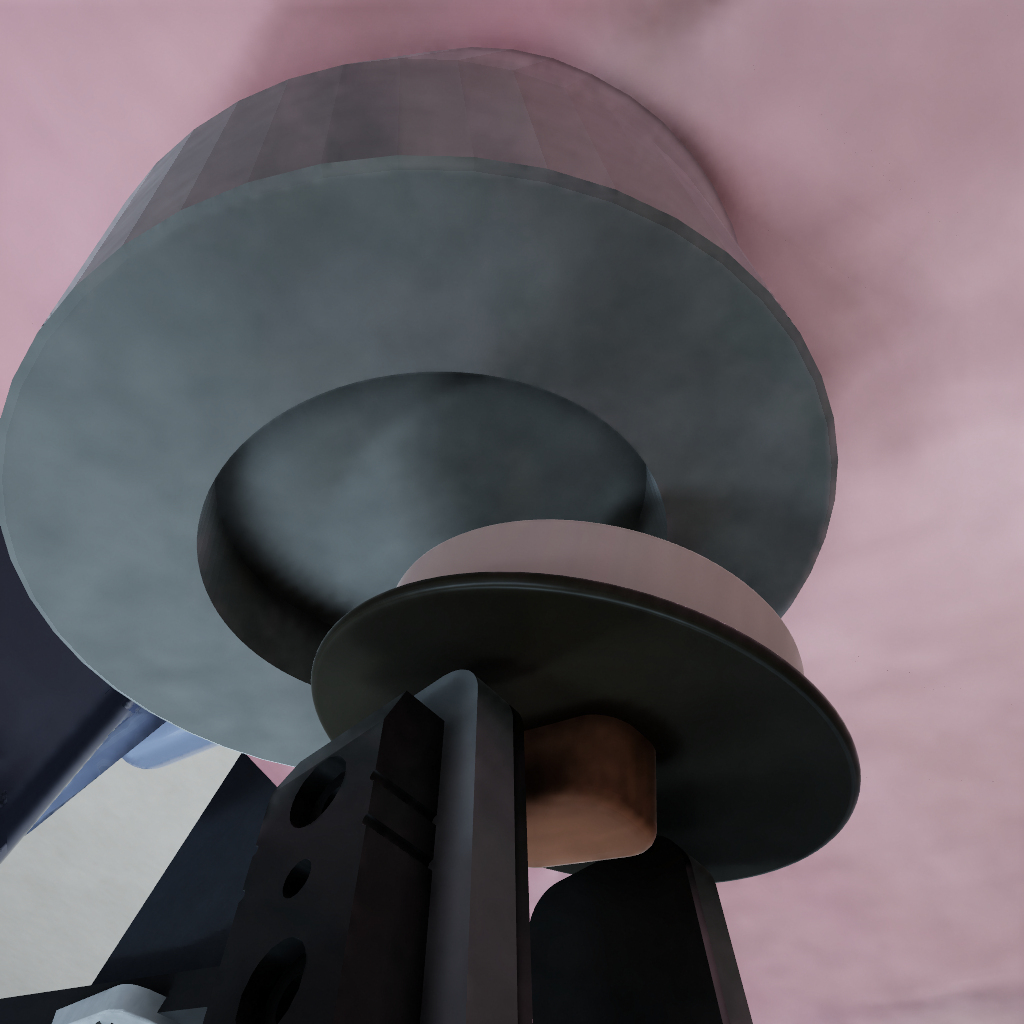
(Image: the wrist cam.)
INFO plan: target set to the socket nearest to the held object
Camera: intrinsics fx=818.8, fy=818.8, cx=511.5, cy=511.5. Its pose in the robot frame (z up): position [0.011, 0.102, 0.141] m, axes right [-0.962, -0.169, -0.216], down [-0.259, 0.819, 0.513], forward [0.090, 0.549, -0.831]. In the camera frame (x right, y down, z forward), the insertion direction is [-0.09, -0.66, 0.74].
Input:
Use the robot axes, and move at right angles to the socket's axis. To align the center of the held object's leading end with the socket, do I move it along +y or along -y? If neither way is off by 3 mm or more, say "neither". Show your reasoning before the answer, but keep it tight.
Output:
Move right ≈ -17.2 mm, along [-0.92, -0.26, -0.29]
Move farther from the camera ≈ -3.9 mm, along [-0.21, 0.96, -0.20]
y: -17.2 × -0.26 + -3.9 × 0.96 = 0.7 mm
Final answer: neither

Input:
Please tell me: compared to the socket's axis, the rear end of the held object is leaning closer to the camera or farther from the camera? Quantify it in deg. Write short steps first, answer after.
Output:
If it were straight, the held object would be seen about 53° from end-on
It's seen about 55° from end-on
Its rear end leans 55 - 53 = 2° farther from the camera, so its leading end points closer to the camera
Final answer: 2° farther

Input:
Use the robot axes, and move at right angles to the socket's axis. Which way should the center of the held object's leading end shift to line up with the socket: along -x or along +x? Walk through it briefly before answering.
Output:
Move right ≈ -17.2 mm, along [-0.92, -0.26, -0.29]
Move farther from the camera ≈ -3.9 mm, along [-0.21, 0.96, -0.20]
x: -17.2 × -0.92 + -3.9 × -0.21 = 16.6 mm
Final answer: +x

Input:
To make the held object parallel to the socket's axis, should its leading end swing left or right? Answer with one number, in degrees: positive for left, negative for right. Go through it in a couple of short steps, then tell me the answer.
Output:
Leading end at (587, 663)
20 mm back along its center line: (556, 818)
If it were straight, that would be at (617, 817)
The difference has a component of 60.8 px left
At about 9.54 px/mm, that's 60.8 / 9.54 = 6.4 mm
Its rear end leans asin(6.4 / 20) = 19° that way, so its leading end points right
Final answer: 19

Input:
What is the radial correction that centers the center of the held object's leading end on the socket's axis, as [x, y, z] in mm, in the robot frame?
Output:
[16.7, 0.7, 5.7]

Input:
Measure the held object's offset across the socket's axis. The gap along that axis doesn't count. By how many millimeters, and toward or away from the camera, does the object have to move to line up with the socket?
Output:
3.9 mm toward the camera.

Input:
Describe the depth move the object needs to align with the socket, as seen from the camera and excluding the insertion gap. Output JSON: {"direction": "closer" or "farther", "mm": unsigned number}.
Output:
{"direction": "closer", "mm": 3.9}

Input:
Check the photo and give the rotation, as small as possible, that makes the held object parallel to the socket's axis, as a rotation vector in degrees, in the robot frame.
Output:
[5, -17, 4]

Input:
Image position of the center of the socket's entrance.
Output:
(439, 569)

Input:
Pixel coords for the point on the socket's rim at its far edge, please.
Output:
(465, 703)

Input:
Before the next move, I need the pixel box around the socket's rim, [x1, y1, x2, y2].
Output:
[198, 371, 667, 706]

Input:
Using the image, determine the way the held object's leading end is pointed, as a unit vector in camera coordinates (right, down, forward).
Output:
[0.23, -0.69, 0.69]

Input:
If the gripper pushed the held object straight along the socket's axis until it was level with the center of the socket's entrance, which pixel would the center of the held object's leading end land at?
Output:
(569, 574)
